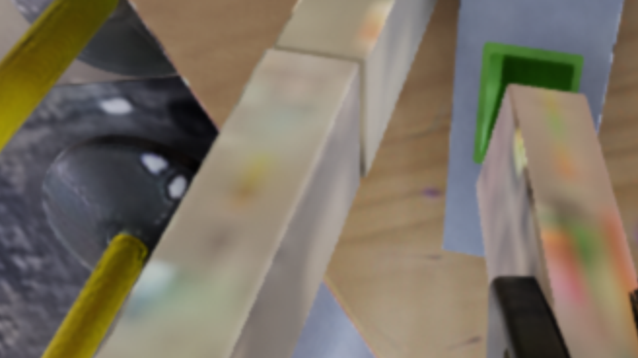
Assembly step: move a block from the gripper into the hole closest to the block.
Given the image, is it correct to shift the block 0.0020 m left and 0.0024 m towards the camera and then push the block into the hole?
Not yet. That move goes the wrong way. Swing the block's back end 14.1° left and 4.6° away from the camera, pivoting on its leading end. Turn it 9.6° counterclockwise, as seen from its back end. Move the block 0.0020 m left and 0.0024 m away from the camera. Then guide it straight in.
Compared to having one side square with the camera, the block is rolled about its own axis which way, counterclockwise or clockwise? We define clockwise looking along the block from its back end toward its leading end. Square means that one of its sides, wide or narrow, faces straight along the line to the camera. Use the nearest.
clockwise
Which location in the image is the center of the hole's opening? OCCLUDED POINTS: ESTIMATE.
(525,112)
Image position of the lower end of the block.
(528,141)
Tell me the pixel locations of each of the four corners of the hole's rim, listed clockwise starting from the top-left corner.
(490,52), (574,64), (557,168), (480,155)
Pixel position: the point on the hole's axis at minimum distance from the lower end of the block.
(516,148)
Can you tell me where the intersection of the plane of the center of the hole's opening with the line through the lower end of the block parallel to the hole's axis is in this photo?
(537,105)
